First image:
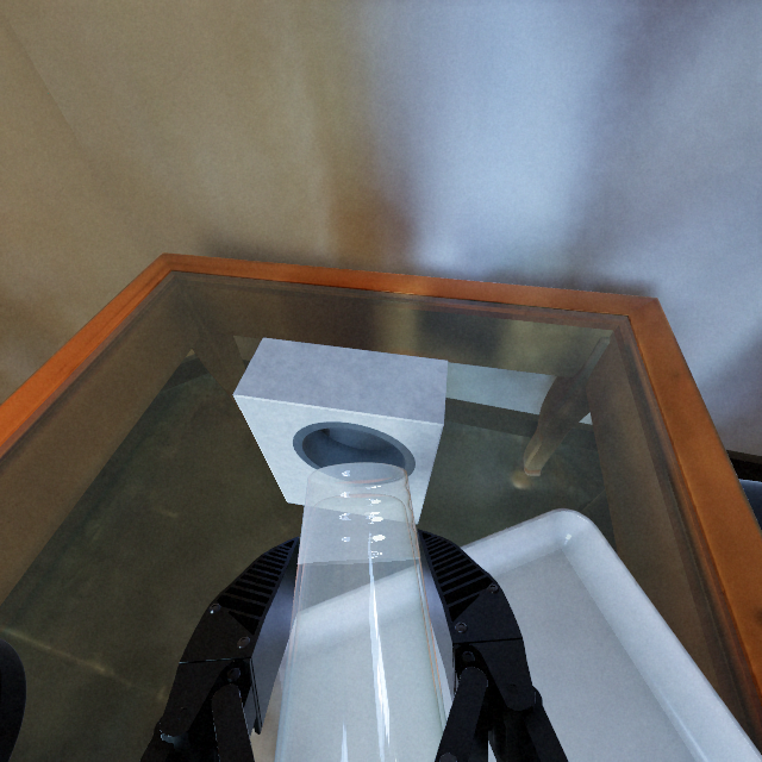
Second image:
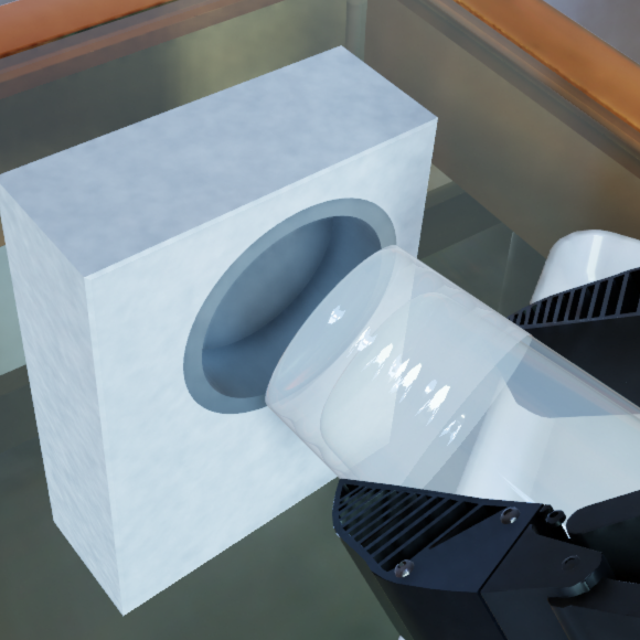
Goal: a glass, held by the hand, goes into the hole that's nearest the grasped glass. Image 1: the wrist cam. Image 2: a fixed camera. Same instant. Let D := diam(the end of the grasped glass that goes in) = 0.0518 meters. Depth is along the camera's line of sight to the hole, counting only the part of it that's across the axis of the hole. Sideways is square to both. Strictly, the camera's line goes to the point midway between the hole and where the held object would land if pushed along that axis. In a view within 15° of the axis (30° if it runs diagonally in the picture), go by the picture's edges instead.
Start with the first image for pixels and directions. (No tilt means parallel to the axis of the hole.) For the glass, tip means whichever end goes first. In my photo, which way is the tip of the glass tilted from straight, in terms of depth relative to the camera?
Toward the camera
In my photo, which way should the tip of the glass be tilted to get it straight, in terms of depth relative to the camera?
Away from the camera
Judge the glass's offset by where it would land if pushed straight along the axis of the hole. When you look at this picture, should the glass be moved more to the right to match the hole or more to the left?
left
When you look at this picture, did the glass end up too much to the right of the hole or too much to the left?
right
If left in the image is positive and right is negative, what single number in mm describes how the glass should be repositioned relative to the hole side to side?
+4 mm
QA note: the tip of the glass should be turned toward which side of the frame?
Right
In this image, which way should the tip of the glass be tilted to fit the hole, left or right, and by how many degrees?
Right, 14 degrees
